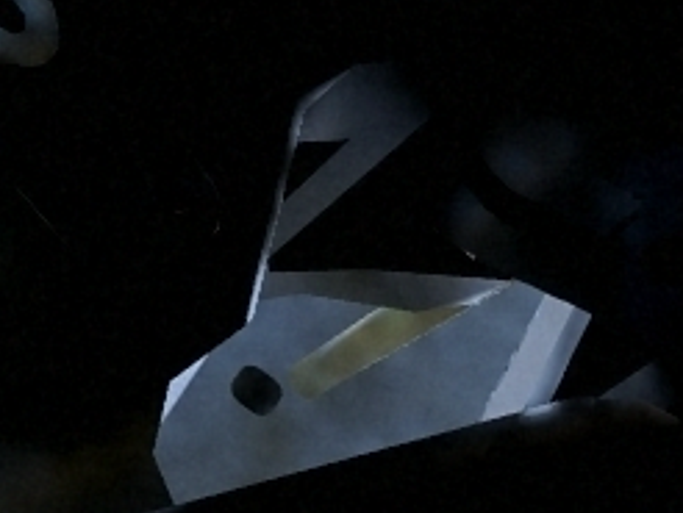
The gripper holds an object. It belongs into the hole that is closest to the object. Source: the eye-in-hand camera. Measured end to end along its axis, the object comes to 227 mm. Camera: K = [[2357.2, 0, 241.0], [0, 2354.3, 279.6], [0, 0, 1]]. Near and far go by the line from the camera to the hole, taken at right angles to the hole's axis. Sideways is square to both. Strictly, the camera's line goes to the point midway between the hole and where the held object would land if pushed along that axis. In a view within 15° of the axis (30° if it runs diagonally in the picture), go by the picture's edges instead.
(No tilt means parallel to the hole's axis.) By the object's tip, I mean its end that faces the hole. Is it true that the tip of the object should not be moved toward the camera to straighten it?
No
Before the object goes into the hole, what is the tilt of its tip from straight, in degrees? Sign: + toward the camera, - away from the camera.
-6°
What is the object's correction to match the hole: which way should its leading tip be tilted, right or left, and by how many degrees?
Right, 10 degrees
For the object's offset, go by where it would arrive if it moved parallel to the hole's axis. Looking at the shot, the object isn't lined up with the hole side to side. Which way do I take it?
Left
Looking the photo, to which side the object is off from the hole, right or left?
Right
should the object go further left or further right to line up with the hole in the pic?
further left
